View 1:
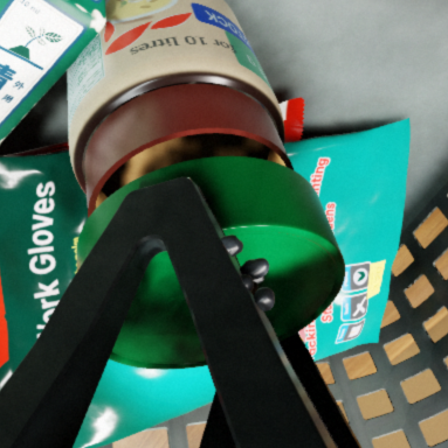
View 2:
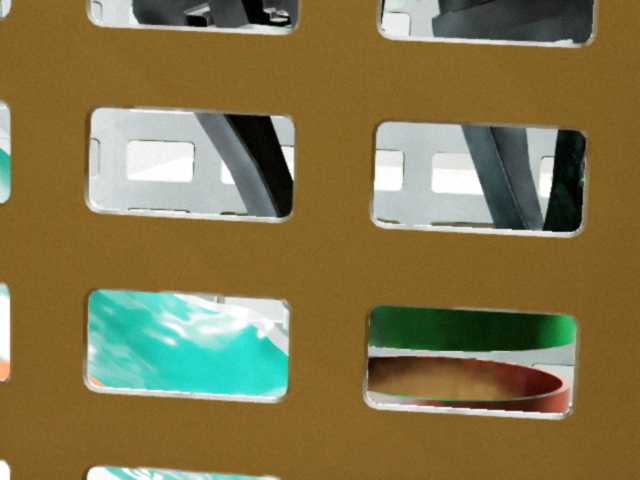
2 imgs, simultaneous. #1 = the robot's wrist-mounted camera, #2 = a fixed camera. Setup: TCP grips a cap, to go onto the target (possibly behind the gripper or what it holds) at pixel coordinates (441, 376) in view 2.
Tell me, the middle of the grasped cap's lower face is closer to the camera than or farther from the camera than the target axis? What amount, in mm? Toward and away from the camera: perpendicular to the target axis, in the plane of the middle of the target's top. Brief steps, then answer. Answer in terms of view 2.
View 2: leading end at (429,331), target at (441,376)
View 1: leading end at (205,243), target at (197,206)
Let g be the gap along the axis, d the offset away from view 2's camera, and s the offset to the right in view 2
s ≈ -3.2 mm
In view 2 it looks 10.2 mm out along the axis: 0.98 g + 0.17 d = 10.2
In view 1 it looks -0.2 mm across the axis (right is positive): -0.89 d + 0.46 s = -0.2
Solving: g = 10.7 mm, d = -1.4 mm
Answer: 1.4 mm closer
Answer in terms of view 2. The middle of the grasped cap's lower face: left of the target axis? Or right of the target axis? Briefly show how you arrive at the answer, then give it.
Leading end at (429,331), target at (441,376)
Gap along the axis ≈ 10.6 mm
Pushed straight on, it lands at (427,376)
Its miss has a component of 13.8 px left
Scale that way ≈ 4.36 px/mm
Offset = 13.8 / 4.36 = 3.2 mm
Answer: Left
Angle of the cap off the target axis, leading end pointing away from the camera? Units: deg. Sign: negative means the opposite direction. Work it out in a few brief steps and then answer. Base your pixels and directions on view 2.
If it were straight, the cap would be seen about 81° from end-on
It's seen about 83° from end-on
Its back end leans 83 - 81 = 2° farther from the camera, so its leading end points closer to the camera
Answer: -2
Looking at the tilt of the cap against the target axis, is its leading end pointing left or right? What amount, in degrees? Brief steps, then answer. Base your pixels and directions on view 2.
Leading end at (429,331)
10 mm back along its center line: (431,287)
If it were straight, that would be at (431,287)
The difference has a component of 0.2 px left
At about 4.38 px/mm, that's 0.2 / 4.38 = 0.0 mm
Its back end leans asin(0.0 / 10) = 0° that way
Answer: 0°
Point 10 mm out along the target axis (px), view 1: (204,234)
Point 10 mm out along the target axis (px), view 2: (443,333)
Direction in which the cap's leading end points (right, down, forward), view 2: [-0.03, 1.00, 0.08]
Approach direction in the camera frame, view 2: [-0.04, 0.99, 0.10]
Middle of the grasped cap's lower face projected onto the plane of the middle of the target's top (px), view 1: (198,213)
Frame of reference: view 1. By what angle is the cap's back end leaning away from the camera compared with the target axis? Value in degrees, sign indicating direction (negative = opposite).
0
